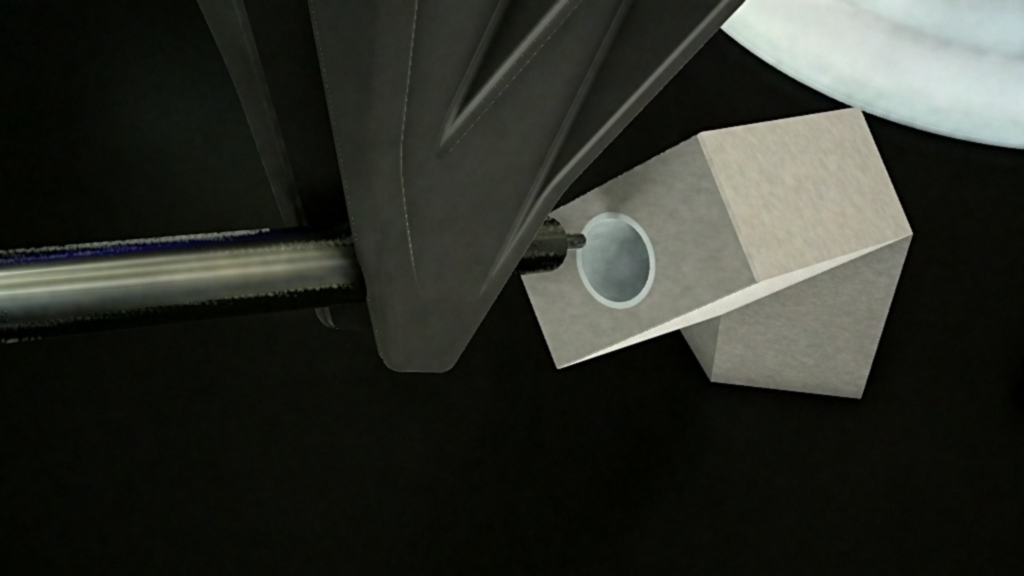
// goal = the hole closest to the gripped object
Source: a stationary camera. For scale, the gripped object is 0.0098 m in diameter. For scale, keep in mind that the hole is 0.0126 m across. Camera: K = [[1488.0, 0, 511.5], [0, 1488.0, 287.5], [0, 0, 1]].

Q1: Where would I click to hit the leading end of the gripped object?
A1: (583, 240)
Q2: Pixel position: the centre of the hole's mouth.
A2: (615, 260)
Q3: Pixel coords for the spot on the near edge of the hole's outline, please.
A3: (648, 252)
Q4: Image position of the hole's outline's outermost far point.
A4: (583, 268)
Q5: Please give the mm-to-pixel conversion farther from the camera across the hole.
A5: 5.3
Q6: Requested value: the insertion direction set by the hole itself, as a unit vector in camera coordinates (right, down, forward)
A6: [0.64, -0.17, 0.75]
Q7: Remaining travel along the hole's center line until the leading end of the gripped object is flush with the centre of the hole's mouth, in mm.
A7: 7 mm
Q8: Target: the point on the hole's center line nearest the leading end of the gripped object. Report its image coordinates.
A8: (585, 268)
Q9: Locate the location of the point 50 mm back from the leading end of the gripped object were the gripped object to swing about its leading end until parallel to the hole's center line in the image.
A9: (328, 299)
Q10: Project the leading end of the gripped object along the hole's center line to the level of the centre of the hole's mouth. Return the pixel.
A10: (612, 233)
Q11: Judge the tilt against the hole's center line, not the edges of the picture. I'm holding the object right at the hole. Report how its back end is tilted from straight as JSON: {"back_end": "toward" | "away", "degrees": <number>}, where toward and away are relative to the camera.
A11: {"back_end": "toward", "degrees": 3}
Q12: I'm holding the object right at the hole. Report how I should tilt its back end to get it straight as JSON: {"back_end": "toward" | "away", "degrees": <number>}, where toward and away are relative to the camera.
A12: {"back_end": "away", "degrees": 3}
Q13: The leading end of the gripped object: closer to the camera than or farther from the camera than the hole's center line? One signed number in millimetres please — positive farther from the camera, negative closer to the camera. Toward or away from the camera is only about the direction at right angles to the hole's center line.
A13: -1
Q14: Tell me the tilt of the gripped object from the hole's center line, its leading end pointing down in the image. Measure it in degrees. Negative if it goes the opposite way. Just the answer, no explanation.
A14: 4
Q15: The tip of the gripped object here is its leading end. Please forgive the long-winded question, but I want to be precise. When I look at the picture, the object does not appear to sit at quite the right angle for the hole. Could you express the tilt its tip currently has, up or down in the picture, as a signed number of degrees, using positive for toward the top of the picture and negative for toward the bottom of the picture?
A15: -4°
